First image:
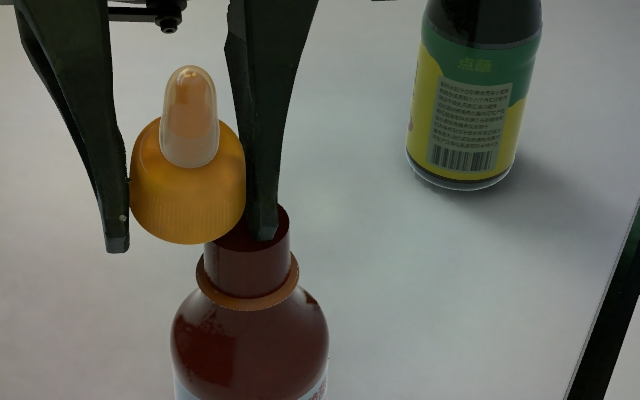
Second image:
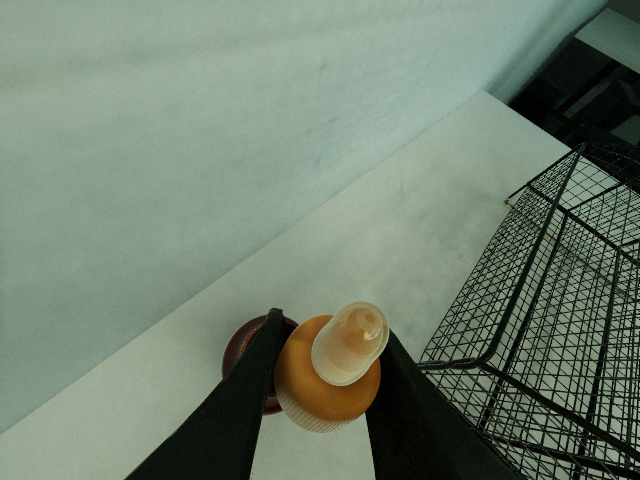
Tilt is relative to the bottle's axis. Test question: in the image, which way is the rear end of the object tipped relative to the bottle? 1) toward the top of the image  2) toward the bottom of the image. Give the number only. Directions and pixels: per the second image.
1
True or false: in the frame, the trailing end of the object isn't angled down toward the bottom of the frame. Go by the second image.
True
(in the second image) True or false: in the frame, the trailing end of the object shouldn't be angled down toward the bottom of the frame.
False
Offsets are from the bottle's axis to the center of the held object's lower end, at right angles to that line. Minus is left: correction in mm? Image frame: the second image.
-15.2 mm
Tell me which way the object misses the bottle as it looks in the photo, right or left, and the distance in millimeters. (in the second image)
Right, 15.2 millimeters
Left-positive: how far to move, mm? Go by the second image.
15.2 mm
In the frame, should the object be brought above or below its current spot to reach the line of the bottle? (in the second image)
Above
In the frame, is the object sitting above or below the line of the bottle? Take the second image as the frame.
Below
